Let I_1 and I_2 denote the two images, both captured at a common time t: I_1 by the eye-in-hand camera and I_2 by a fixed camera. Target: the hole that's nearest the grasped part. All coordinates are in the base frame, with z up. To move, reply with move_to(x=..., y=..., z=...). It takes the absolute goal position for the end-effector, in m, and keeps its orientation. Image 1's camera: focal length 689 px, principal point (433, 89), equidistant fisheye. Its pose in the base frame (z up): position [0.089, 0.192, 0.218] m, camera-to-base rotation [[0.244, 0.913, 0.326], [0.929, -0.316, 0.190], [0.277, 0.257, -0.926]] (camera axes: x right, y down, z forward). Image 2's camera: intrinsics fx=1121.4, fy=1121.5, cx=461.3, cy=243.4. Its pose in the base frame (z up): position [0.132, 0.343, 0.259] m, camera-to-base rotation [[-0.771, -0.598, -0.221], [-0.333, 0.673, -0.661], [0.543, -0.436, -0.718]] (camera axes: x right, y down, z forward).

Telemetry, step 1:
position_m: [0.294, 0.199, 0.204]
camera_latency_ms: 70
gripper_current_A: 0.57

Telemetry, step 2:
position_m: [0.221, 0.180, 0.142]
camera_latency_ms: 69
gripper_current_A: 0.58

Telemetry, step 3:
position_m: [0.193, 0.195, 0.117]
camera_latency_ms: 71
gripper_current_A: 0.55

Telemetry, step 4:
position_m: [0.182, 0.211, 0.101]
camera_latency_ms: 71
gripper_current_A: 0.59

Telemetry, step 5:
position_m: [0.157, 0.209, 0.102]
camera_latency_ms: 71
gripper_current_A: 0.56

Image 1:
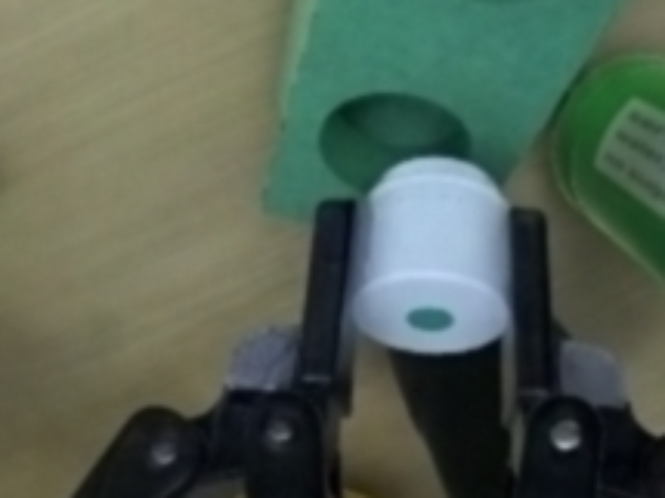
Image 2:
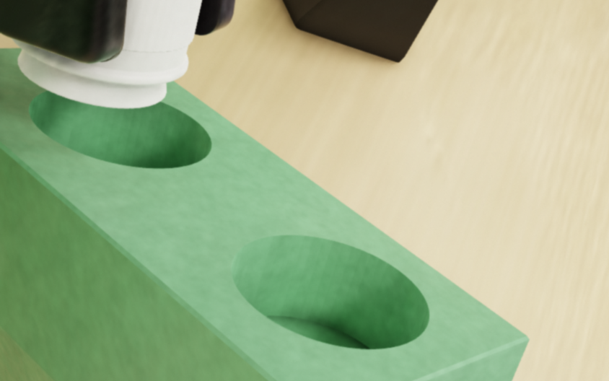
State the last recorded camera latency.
71 ms
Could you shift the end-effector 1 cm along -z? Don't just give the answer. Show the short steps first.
Now at [0.157, 0.209, 0.102]
Move by [0.000, 0.000, -0.010]
x: 0.157 + 0.000 = 0.157
y: 0.209 + 0.000 = 0.209
z: 0.102 - 0.010 = 0.092
So: move_to(x=0.157, y=0.209, z=0.092)
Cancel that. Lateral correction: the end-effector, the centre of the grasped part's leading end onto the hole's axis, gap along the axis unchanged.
move_to(x=0.153, y=0.200, z=0.100)
